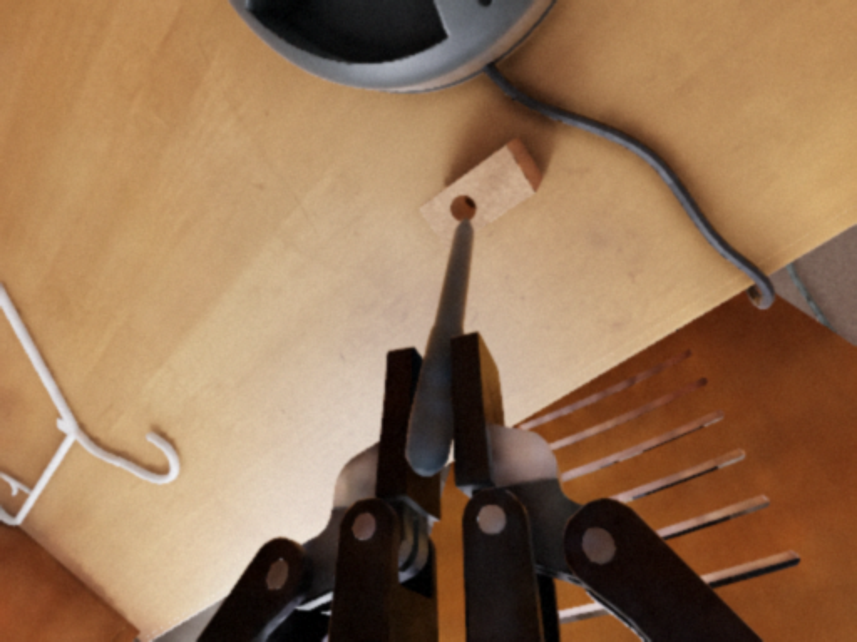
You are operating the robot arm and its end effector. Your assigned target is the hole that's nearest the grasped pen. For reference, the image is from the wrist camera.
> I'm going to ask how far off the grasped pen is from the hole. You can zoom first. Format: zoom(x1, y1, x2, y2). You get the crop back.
zoom(370, 150, 540, 320)
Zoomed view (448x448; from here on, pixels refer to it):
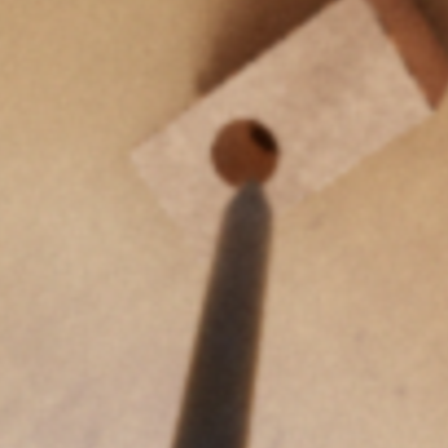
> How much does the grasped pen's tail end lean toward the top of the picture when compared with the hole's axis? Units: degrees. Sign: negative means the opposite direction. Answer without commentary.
-7
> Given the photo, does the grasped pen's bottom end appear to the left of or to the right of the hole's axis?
right
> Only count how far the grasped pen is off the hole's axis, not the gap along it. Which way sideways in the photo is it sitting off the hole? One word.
right
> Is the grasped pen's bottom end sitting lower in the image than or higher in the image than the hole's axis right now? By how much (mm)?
3 mm lower
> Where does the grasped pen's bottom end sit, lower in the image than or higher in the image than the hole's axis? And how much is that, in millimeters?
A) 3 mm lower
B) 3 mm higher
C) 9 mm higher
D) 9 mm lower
A
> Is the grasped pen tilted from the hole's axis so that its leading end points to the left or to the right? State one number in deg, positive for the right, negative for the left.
-9
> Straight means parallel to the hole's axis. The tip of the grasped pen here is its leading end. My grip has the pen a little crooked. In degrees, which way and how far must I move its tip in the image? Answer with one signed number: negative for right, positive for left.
-9°
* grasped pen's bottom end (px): x=253, y=184
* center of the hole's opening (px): x=244, y=154
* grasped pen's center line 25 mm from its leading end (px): x=243, y=242
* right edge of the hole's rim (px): x=279, y=156
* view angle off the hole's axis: 17 degrees
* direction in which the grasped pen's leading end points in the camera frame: [0.13, -0.53, 0.84]
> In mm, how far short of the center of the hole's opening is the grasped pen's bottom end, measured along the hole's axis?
Unclear at this size: roughly 4 to 27 mm. A closer look would settle it.
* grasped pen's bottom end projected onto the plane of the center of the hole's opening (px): x=264, y=173
